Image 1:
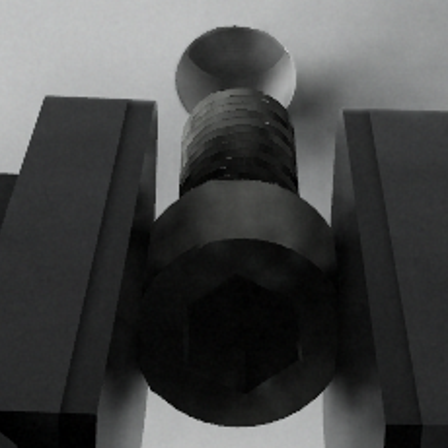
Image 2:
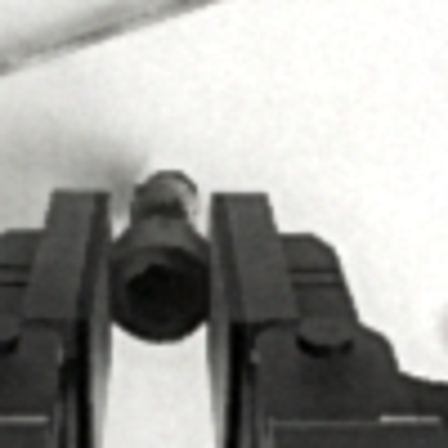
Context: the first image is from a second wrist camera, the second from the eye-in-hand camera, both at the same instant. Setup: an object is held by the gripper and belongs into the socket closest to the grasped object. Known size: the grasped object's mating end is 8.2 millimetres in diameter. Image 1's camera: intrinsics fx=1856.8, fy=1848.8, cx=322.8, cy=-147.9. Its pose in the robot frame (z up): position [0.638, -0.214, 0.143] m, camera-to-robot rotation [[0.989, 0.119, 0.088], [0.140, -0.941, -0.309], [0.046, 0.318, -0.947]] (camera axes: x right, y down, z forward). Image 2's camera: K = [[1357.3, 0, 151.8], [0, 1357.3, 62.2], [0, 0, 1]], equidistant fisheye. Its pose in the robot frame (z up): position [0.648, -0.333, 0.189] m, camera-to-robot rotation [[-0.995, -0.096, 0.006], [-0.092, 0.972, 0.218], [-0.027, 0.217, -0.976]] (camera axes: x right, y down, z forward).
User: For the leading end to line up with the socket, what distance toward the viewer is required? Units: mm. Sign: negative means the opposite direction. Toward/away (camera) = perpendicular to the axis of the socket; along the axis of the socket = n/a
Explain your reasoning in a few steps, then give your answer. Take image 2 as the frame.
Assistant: Image 2: leading end at [163, 203], socket at [166, 201]
Image 1: leading end at [238, 135], socket at [235, 80]
Let g be the gap along the axis, d the offset away from image 2's camera, and s the offset to the right in image 2
s ≈ -0.3 mm
In image 2 it looks 0.4 mm out along the axis: 0.32 g + 0.95 d = 0.4
In image 1 it looks 4.0 mm out along the axis: 0.43 g - 0.9 d - 0.08 s = 4.0
Solving: g = 5.9 mm, d = -1.6 mm
=> -1.6

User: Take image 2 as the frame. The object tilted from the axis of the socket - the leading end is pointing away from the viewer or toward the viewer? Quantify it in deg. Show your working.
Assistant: If it were straight, the object would be seen about 18° from end-on
It's seen about 21° from end-on
Its rear end leans 21 - 18 = 3° away from the viewer, so its leading end points toward the viewer
=> Toward, 3°
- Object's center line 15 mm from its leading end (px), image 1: [239, 230]
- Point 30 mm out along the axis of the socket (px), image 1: [236, 295]
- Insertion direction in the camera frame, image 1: [-0.05, -0.32, 0.95]
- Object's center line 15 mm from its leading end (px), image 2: [161, 248]
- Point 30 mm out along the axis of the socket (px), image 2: [161, 283]
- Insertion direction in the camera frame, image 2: [0.03, -0.22, 0.98]
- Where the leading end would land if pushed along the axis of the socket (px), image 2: [164, 189]
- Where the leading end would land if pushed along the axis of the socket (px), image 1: [238, 99]

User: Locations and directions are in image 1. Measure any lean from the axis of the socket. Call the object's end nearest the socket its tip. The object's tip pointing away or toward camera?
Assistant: away

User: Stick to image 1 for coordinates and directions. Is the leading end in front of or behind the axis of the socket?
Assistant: Behind

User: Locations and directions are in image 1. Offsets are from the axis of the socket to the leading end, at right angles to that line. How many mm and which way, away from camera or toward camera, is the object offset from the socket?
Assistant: 1.6 mm away from the camera.
